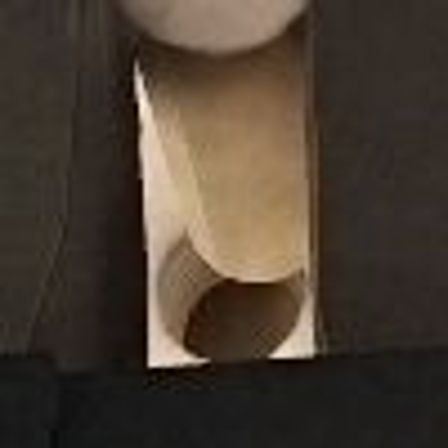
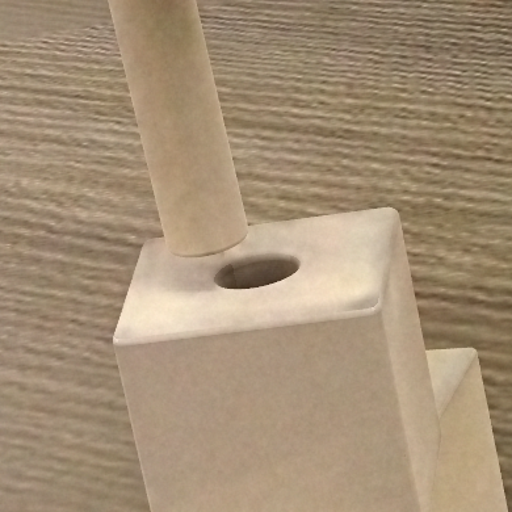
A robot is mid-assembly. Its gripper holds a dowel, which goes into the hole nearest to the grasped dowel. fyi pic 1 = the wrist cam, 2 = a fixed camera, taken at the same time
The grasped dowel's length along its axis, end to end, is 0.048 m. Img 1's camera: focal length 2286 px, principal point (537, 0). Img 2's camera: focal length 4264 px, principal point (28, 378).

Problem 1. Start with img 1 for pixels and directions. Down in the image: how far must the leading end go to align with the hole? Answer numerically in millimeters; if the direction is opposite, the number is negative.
4.2

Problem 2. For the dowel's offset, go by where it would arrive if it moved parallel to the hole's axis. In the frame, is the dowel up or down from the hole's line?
It's up from the line in the frame.

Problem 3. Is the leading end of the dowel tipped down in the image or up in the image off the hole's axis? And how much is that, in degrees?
1 degree down

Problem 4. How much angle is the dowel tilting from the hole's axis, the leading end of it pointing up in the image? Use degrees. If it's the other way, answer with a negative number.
-1

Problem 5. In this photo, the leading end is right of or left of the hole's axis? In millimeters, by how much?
1.9 mm right

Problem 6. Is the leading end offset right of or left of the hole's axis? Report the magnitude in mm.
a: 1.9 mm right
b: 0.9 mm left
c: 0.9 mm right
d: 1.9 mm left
a
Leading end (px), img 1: (259, 212)
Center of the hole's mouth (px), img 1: (231, 291)
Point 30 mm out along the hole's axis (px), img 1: (195, 179)
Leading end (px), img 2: (208, 242)
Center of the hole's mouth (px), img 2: (256, 269)
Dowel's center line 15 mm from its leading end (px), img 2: (179, 118)
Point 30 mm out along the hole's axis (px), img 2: (203, 19)
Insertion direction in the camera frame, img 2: [0.22, 0.90, 0.38]
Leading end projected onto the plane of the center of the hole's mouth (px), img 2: (216, 279)
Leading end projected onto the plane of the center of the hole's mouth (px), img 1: (263, 228)
